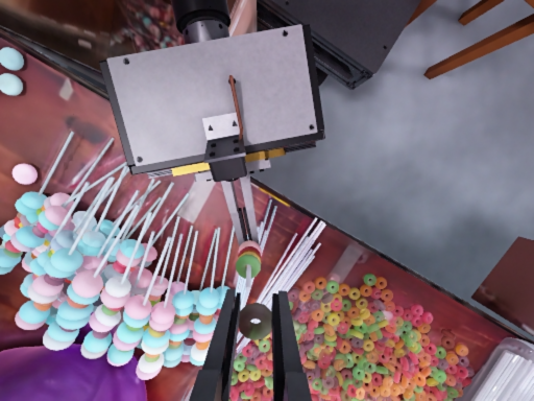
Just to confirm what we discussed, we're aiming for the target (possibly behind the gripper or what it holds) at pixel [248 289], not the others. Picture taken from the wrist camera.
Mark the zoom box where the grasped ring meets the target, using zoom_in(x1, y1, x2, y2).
zoom_in(190, 260, 300, 370)
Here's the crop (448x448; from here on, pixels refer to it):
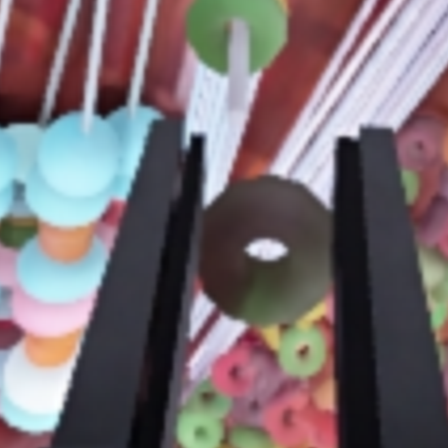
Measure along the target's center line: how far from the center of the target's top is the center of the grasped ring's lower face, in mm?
23 mm
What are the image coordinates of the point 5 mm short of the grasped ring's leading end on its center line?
(266, 256)
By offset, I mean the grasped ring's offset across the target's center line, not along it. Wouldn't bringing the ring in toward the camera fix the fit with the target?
Yes
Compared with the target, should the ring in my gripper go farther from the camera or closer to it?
It should go closer to the camera.
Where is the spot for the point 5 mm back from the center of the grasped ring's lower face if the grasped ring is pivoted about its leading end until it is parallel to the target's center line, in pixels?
(268, 255)
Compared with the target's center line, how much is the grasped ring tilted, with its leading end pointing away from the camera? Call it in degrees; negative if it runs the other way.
-1
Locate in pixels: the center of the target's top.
(237, 119)
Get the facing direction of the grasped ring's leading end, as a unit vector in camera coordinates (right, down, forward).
[-0.01, -0.18, 0.98]
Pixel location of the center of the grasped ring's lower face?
(267, 230)
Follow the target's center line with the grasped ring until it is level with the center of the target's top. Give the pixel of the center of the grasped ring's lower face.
(263, 137)
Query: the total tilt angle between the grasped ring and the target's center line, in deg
3°
